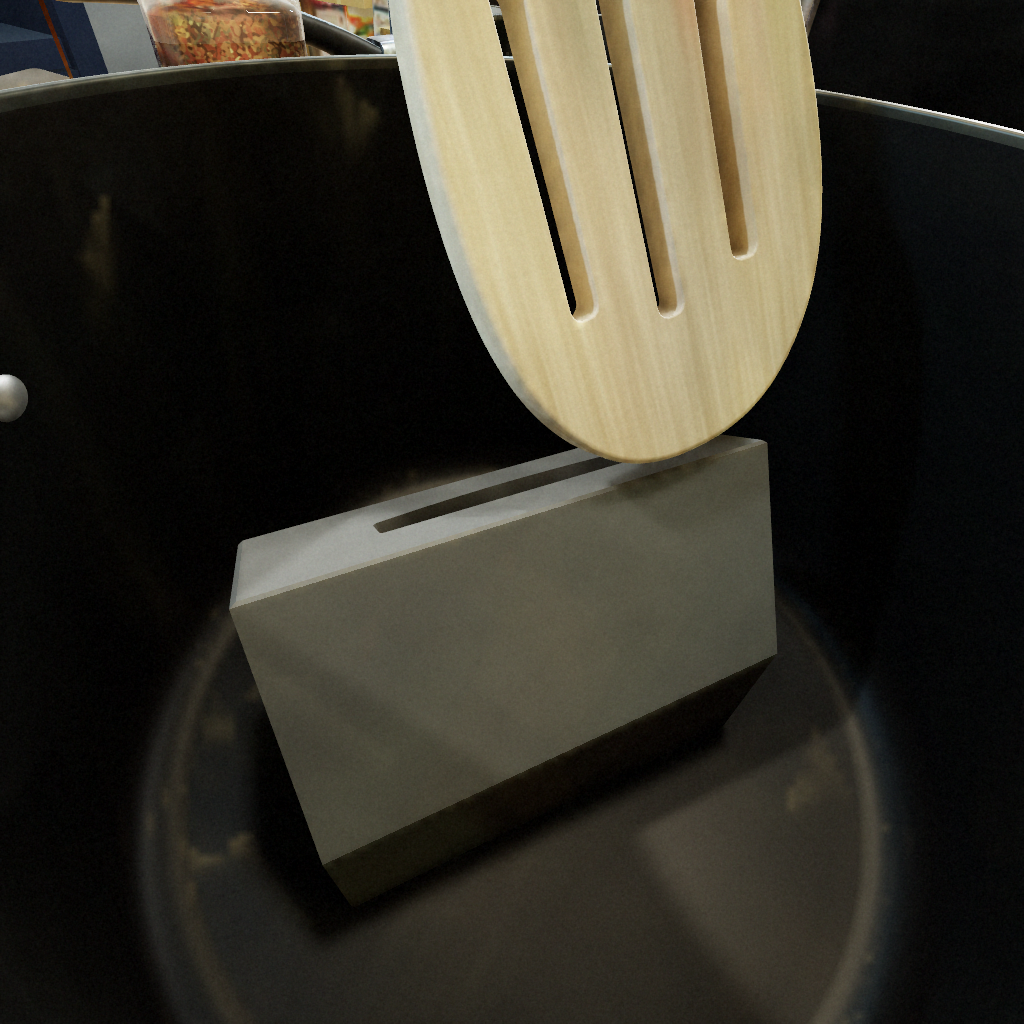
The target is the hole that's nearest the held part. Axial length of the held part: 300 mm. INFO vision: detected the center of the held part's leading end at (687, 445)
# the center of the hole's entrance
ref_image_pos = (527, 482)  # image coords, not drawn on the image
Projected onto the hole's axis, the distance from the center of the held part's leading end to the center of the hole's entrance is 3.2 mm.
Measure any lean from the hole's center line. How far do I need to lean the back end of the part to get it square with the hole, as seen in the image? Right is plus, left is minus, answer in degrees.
5°

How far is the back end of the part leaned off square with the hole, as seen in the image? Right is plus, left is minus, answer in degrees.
-5°

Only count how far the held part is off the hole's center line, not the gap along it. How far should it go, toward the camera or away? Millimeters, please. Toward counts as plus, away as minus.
-3.2 mm

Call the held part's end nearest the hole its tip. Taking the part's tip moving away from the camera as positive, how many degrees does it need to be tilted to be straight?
-7°

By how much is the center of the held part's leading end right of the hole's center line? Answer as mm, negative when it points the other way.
26.9

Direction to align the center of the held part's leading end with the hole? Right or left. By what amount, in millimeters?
26.9 mm left

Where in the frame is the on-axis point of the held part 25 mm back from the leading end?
(658, 285)

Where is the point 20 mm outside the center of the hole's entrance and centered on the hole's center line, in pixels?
(507, 367)

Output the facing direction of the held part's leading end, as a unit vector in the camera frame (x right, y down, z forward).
[0.28, 0.87, 0.40]

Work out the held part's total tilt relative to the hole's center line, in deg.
9
